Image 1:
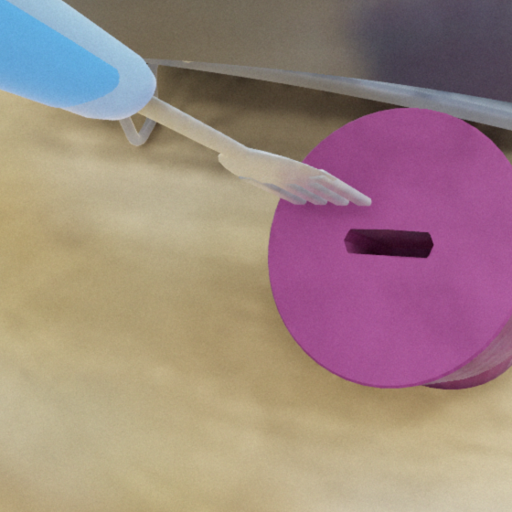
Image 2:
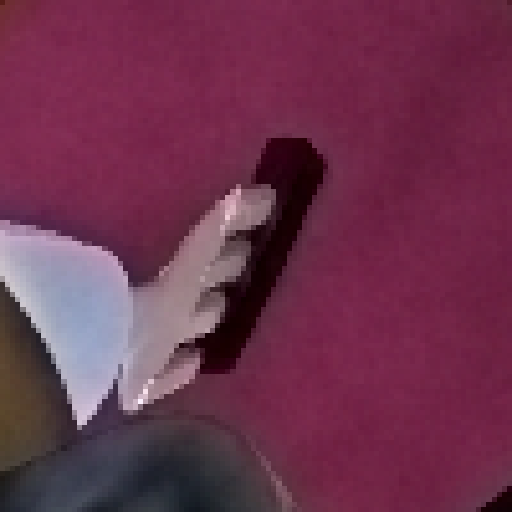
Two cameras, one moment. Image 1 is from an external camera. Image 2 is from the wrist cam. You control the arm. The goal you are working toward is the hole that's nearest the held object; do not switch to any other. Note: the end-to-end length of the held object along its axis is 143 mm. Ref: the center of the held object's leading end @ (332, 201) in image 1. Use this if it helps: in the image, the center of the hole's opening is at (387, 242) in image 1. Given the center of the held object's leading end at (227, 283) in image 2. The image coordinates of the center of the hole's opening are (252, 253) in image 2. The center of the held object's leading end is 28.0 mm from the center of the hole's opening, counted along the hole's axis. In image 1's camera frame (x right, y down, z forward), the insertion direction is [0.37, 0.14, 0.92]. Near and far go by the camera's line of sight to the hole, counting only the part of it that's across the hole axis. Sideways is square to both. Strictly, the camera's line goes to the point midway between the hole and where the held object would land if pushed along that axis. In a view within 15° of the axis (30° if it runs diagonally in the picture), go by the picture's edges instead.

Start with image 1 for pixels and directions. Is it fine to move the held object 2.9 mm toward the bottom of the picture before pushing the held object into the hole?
Yes. It's already straight, so go ahead.
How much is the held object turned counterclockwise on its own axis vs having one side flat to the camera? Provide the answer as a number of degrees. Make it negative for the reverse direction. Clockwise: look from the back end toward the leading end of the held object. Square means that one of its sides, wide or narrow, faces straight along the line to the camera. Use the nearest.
23
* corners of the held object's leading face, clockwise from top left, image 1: (295, 197), (372, 198), (371, 207), (294, 205)
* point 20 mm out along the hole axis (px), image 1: (349, 225)
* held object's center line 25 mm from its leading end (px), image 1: (262, 166)
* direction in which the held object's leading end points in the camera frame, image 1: [0.35, 0.14, 0.93]
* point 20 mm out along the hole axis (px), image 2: (210, 264)
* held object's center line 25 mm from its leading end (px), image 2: (163, 307)
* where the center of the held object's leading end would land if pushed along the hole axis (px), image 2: (283, 266)
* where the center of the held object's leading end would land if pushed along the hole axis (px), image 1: (387, 229)
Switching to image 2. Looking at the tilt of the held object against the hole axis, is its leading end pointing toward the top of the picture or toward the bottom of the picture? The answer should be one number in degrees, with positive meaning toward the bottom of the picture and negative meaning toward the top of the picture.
-1
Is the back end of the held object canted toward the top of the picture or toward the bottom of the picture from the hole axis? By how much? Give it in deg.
1° down
